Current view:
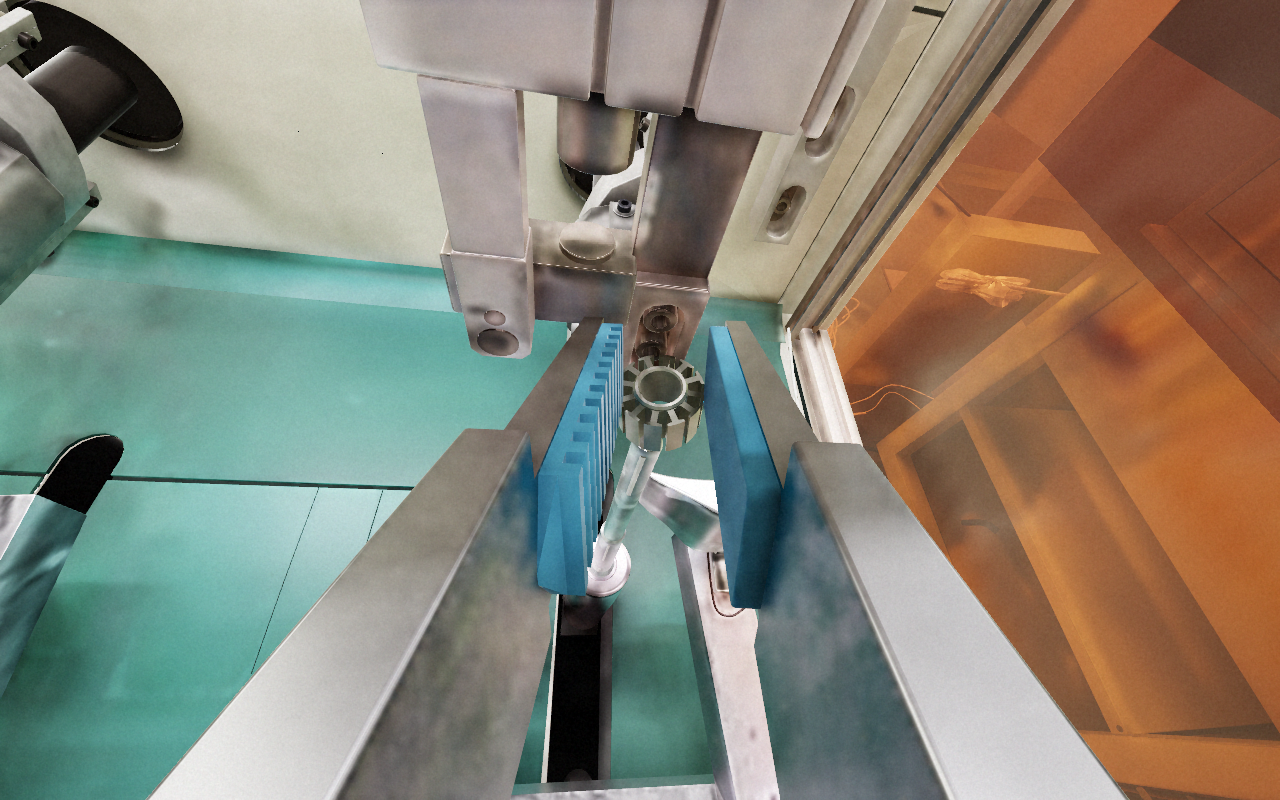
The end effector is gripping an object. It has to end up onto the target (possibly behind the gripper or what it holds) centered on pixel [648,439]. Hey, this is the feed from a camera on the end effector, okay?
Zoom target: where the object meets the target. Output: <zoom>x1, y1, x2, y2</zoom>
<zoom>600, 370, 710, 480</zoom>
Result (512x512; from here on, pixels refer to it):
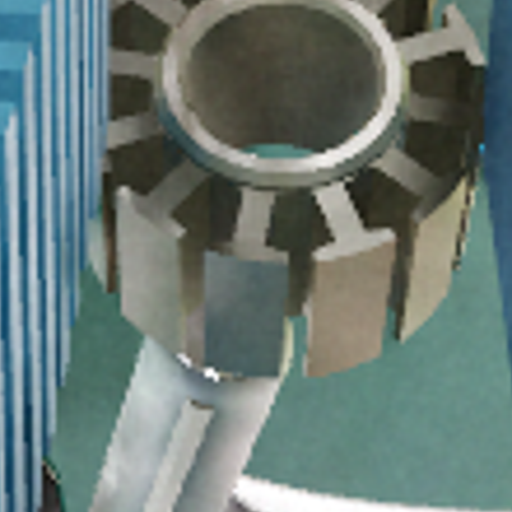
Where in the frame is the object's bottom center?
(274, 221)
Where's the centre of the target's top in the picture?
(226, 324)
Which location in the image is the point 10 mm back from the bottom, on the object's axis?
(281, 93)
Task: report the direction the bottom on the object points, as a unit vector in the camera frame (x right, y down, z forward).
[0.00, 0.57, 0.82]
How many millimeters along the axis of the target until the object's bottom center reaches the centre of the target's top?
11 mm
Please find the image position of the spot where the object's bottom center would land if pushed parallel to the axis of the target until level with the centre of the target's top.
(232, 329)
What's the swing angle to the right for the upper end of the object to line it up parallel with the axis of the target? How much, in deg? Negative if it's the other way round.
10
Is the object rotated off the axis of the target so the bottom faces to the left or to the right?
Right
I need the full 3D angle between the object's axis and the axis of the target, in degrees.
10
